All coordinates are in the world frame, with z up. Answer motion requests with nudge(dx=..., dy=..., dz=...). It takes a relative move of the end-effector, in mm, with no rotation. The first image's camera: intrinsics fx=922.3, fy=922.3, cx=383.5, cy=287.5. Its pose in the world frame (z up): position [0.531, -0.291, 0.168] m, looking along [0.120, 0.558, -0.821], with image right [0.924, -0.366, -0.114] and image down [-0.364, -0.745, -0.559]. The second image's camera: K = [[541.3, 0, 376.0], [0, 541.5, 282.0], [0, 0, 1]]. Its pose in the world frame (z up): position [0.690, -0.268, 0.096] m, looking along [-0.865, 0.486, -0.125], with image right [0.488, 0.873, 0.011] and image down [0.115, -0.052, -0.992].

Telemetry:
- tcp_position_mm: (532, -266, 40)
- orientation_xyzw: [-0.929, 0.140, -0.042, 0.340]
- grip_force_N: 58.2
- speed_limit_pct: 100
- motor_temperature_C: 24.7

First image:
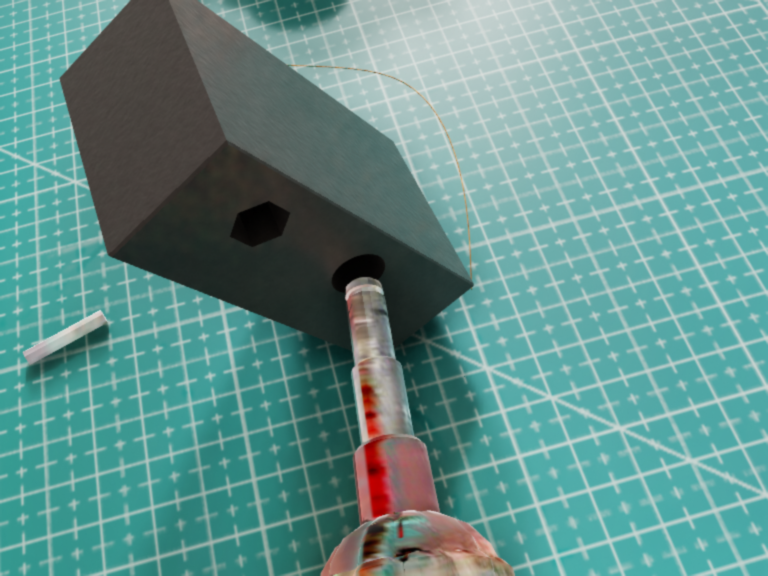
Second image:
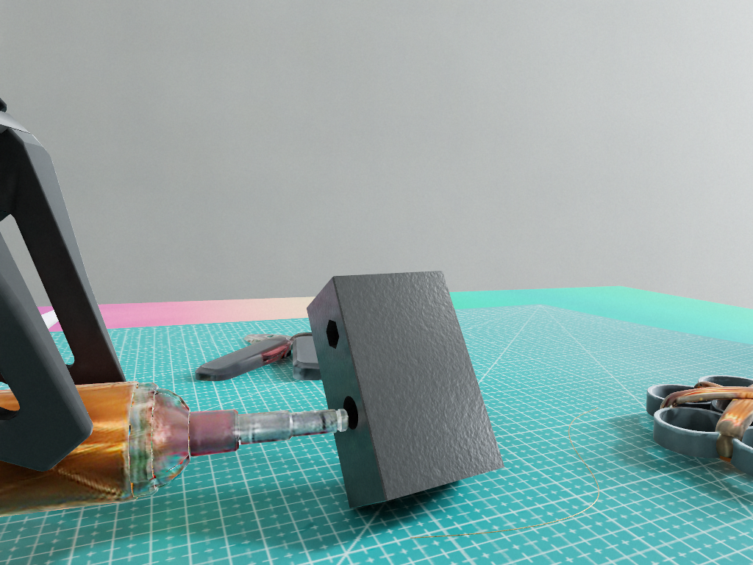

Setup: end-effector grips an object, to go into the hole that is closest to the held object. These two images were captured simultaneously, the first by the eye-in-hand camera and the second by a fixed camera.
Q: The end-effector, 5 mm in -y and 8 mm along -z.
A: nudge(dx=0, dy=-5, dz=-8)

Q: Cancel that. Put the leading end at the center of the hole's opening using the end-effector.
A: nudge(dx=0, dy=1, dz=2)
